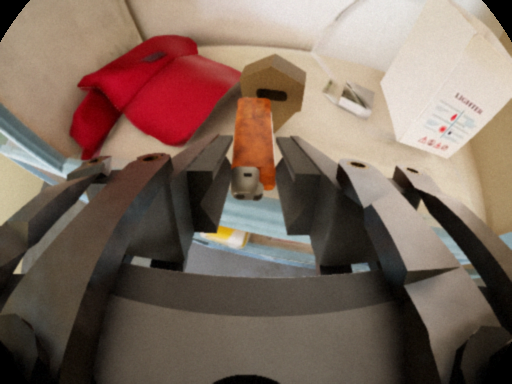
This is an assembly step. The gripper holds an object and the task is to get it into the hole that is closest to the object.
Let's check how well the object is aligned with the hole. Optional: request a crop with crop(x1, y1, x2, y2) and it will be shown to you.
crop(170, 40, 360, 230)
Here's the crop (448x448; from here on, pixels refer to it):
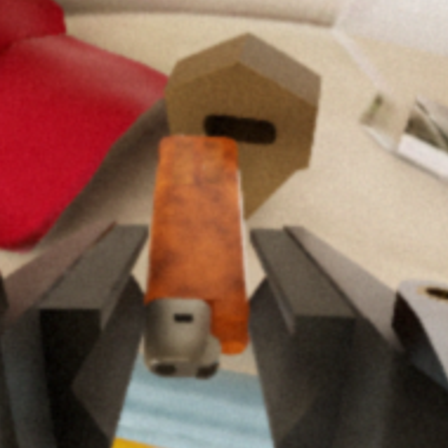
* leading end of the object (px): [198, 148]
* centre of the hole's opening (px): [239, 129]
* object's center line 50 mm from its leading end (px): [196, 271]
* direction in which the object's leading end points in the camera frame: [0.00, -0.88, 0.48]
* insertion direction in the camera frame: [0.21, -0.92, 0.34]
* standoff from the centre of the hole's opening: 16 mm
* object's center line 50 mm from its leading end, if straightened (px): [155, 283]
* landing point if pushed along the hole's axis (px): [208, 116]
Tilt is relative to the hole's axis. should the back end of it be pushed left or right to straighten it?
left
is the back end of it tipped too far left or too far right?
right
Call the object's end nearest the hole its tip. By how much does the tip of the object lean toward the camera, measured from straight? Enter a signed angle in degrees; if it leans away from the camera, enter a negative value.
-10°
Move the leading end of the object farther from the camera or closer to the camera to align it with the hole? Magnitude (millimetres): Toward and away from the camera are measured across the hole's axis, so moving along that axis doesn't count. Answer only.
farther, 2 mm
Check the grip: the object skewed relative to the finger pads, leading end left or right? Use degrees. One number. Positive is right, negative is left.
-1
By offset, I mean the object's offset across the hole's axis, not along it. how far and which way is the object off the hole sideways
11 mm left
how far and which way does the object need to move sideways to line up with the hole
11 mm right
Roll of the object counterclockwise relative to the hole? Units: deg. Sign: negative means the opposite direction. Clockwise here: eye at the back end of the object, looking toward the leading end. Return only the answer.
-5
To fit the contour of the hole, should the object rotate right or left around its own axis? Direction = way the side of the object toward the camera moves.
left
